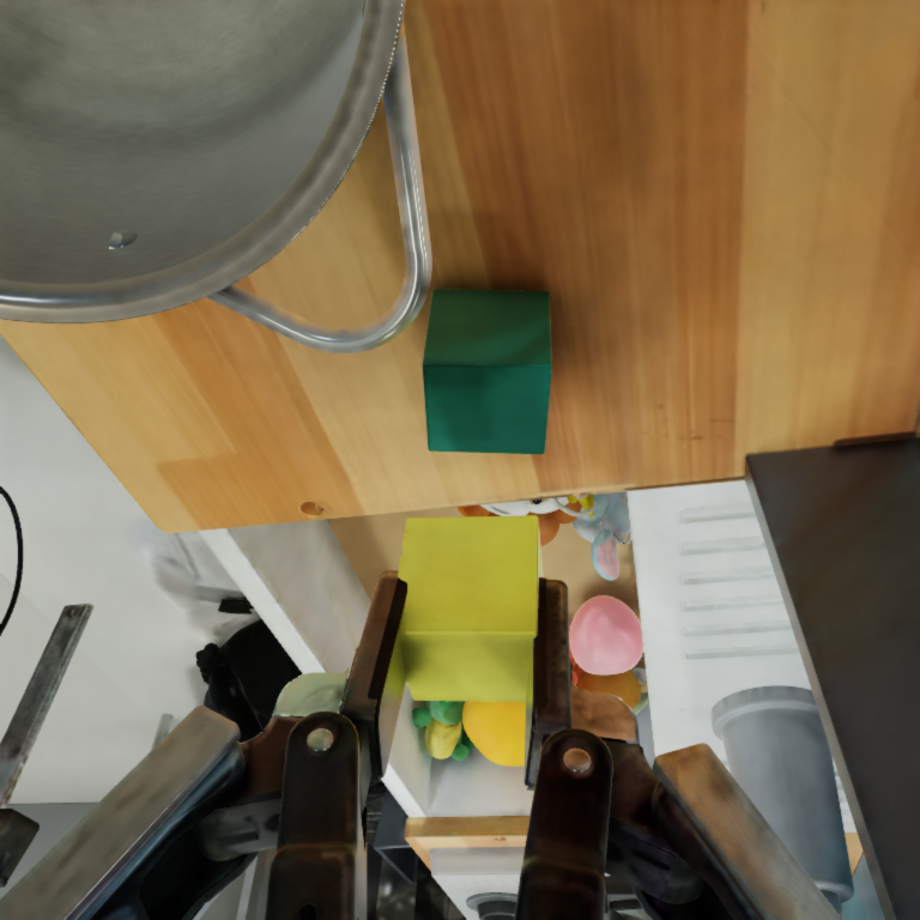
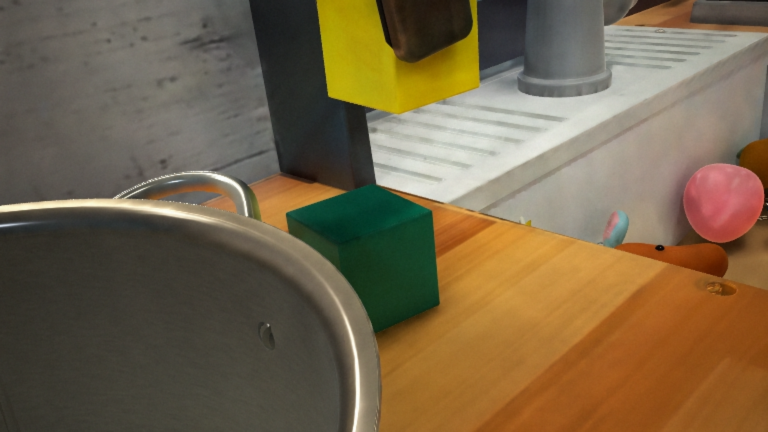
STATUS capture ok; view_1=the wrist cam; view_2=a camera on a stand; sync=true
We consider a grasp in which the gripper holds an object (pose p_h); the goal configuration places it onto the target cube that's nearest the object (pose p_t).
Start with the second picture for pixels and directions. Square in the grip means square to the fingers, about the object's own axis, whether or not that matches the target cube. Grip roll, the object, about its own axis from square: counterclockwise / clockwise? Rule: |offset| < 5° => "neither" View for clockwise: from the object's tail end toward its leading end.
Counterclockwise
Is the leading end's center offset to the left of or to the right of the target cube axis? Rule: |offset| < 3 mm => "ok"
Right
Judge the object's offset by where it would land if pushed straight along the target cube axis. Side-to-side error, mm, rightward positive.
15.6 mm
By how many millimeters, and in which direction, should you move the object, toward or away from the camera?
8.8 mm toward the camera
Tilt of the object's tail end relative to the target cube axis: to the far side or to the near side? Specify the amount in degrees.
Near side, 1°
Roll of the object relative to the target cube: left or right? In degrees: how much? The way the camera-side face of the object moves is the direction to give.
Right, 6°
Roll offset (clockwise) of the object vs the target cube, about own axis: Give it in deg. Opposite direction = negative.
-6
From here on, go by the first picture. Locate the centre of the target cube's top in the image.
[486, 412]
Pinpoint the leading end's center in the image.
[478, 554]
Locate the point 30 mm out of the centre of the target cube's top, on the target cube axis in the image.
[481, 510]
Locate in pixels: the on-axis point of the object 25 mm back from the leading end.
[471, 651]
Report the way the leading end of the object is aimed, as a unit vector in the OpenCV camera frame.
[0.08, -0.73, 0.67]
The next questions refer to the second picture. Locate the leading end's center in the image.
[403, 92]
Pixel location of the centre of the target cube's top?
[357, 211]
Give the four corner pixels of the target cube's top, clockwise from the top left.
[283, 212], [372, 182], [434, 209], [338, 245]
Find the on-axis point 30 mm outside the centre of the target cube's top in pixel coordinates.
[343, 102]
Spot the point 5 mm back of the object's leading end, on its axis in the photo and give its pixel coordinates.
[401, 74]
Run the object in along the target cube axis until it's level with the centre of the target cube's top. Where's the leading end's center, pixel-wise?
[412, 192]
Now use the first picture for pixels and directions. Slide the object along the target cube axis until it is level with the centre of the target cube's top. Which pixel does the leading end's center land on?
[483, 462]
